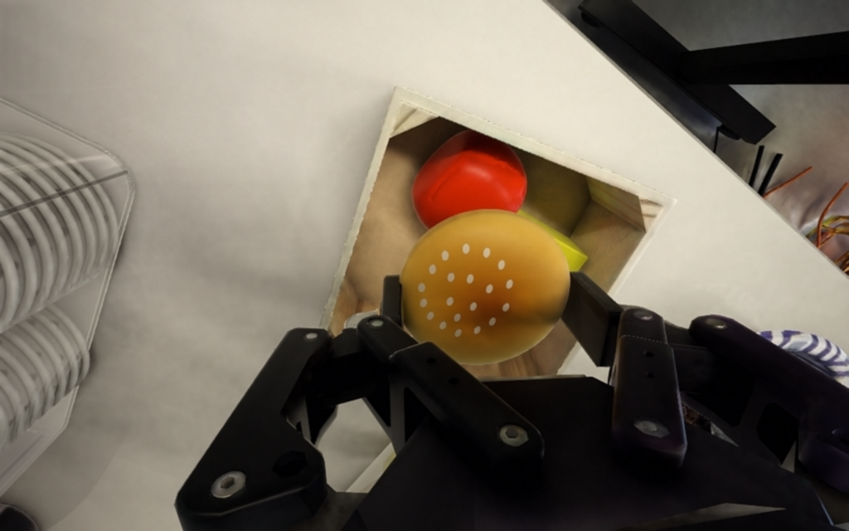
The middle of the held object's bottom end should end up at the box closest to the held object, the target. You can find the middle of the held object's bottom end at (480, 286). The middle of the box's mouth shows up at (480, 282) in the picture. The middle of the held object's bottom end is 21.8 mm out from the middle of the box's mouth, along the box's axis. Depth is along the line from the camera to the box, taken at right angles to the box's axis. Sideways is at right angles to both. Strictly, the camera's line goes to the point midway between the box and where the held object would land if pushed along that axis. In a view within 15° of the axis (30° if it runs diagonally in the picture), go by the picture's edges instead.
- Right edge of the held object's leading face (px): (560, 259)
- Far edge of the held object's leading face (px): (502, 346)
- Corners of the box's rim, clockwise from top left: (400, 100), (664, 206), (535, 406), (319, 348)
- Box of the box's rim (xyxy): [319, 100, 664, 406]
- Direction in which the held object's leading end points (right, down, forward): [-0.05, -0.45, 0.89]
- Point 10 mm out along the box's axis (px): (484, 292)
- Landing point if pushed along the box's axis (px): (472, 264)
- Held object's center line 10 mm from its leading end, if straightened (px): (485, 298)

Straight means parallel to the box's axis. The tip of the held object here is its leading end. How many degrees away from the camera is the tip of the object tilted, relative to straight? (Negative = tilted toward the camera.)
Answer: -2°

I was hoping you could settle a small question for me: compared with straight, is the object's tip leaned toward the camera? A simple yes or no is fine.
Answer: Yes

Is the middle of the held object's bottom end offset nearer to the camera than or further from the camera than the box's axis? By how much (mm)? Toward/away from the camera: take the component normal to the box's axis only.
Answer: 10.5 mm nearer

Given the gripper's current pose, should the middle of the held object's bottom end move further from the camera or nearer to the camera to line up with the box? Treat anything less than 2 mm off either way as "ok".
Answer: Further
